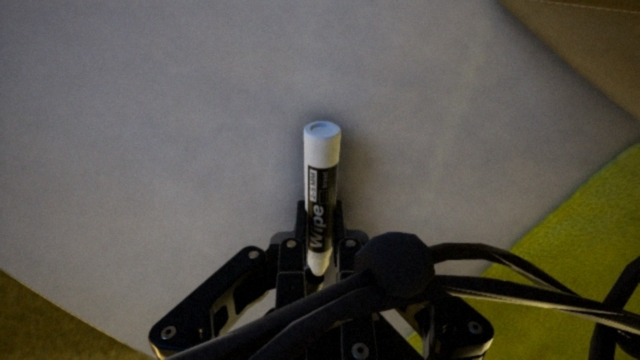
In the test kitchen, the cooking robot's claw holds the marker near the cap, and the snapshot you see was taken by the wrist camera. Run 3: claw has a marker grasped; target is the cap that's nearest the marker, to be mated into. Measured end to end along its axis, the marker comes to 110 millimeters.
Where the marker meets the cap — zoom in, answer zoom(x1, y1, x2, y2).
zoom(290, 220, 390, 320)
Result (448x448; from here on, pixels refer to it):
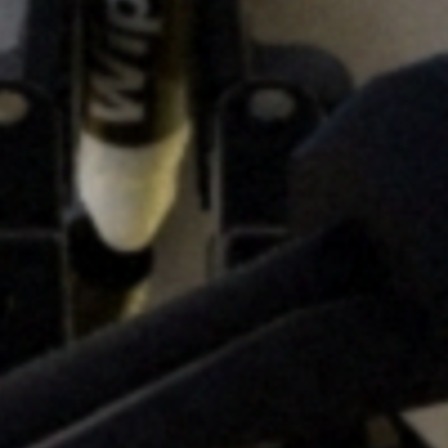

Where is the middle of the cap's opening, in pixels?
(108, 251)

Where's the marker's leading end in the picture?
(126, 229)

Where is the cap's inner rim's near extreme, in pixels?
(94, 284)

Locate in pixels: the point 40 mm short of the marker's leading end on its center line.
(132, 44)

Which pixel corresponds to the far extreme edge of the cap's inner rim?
(121, 220)

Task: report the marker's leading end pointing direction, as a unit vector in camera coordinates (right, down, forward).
[-0.02, 0.81, 0.59]

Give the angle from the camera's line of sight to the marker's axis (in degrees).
38°

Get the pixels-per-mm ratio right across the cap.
6.5

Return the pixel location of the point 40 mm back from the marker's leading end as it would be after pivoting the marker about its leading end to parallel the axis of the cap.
(209, 35)

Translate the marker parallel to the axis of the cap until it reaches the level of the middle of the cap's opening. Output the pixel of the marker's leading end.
(120, 243)

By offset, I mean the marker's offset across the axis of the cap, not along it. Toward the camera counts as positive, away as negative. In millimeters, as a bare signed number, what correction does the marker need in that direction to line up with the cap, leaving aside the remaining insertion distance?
2.7

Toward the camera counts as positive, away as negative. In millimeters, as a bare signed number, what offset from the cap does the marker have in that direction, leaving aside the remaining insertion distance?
-2.7

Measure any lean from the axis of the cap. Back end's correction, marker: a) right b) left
a

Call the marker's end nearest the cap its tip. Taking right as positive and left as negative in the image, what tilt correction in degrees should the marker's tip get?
-13°

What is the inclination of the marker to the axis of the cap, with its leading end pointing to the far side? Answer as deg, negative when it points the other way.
10

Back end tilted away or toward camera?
toward

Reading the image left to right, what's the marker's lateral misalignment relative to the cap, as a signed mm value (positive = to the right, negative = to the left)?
+1.3 mm

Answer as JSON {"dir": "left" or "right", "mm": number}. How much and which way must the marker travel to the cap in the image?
{"dir": "left", "mm": 1.3}
